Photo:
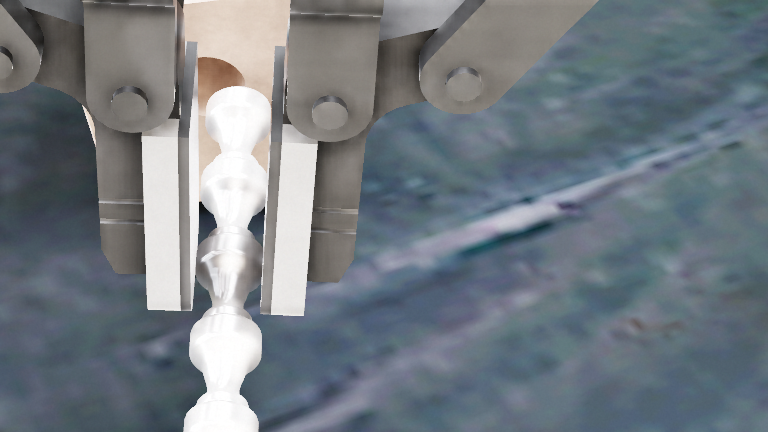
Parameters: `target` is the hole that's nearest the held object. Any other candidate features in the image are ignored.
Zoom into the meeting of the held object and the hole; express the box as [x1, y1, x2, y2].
[50, 0, 450, 400]
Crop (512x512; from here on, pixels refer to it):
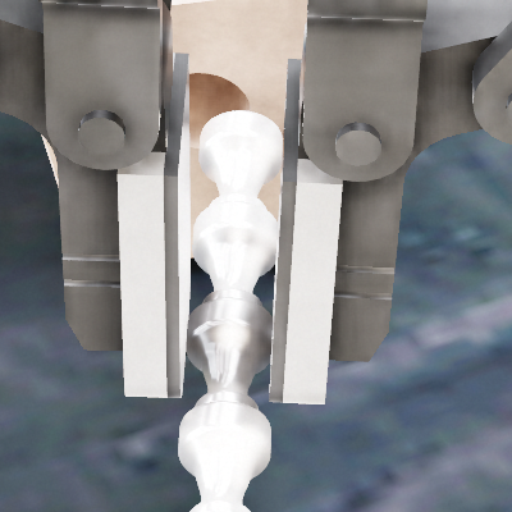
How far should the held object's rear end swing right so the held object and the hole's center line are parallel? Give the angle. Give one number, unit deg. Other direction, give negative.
-1
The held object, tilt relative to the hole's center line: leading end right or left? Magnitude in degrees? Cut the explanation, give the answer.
1 degree left
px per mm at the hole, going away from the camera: 5.5
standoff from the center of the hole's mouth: 12.8 mm
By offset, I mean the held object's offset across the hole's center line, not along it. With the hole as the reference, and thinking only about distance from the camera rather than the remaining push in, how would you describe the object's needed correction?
Further from the camera
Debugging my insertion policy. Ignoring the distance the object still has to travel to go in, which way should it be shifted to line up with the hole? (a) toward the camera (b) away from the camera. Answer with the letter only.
b
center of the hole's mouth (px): (201, 111)
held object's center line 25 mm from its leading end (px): (233, 279)
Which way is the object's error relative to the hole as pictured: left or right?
Right
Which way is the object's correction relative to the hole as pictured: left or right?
Left
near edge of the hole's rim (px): (205, 73)
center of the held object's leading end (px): (241, 138)
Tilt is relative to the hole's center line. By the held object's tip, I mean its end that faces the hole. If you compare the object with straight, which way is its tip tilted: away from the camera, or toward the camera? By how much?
Toward the camera, 5 degrees
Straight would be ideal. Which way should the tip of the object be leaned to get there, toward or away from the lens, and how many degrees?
Away from the lens, 5°
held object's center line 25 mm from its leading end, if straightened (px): (230, 268)
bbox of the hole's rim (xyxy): [152, 72, 251, 148]
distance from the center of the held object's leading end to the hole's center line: 9.0 mm
